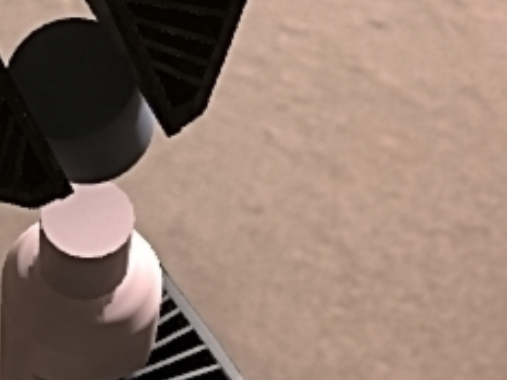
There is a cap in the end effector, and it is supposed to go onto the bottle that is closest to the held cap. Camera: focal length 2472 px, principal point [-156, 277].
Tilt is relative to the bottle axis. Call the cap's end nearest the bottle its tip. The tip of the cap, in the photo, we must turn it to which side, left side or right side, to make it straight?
left
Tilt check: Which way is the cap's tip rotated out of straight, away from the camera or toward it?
The tip is rotated 8° away from the camera.
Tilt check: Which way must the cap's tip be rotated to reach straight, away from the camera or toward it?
The tip must be rotated 8° toward the camera.
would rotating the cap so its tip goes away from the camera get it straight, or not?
no
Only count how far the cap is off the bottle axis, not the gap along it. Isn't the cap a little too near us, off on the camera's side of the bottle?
No
